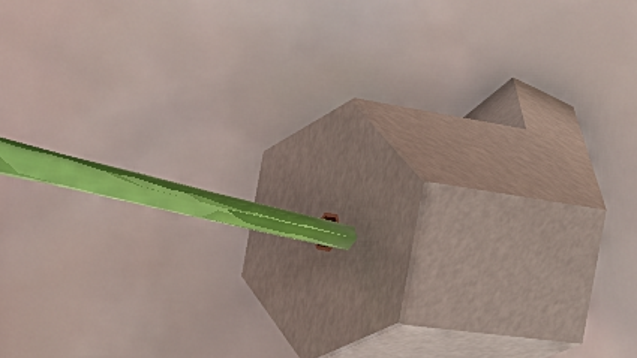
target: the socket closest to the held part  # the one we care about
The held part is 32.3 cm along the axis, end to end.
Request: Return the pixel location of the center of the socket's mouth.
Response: (327, 232)

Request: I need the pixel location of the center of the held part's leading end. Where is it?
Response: (349, 238)

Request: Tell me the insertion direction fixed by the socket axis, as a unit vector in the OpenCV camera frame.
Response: [0.88, 0.14, 0.46]

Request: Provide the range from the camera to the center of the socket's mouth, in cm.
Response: 26.4 cm

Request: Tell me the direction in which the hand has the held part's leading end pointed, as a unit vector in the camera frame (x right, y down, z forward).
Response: [0.77, 0.20, 0.61]

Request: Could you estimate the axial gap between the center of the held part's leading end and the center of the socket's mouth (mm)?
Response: 1.8

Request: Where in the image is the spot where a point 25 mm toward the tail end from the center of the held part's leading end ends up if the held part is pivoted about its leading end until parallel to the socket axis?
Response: (208, 219)

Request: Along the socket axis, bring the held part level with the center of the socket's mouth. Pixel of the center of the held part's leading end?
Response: (359, 239)

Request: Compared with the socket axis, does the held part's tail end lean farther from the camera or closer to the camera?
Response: closer

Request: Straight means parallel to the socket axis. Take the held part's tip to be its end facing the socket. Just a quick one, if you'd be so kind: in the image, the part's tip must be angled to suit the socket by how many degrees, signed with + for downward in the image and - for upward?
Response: -4°

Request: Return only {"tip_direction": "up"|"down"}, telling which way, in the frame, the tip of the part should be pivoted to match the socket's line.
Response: {"tip_direction": "up"}

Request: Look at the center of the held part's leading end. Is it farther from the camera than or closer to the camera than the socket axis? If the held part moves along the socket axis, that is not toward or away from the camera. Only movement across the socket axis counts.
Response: closer

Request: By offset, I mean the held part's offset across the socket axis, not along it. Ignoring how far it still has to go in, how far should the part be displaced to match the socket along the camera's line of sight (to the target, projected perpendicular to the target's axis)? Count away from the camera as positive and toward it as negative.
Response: +6.6 mm

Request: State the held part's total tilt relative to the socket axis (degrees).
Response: 11
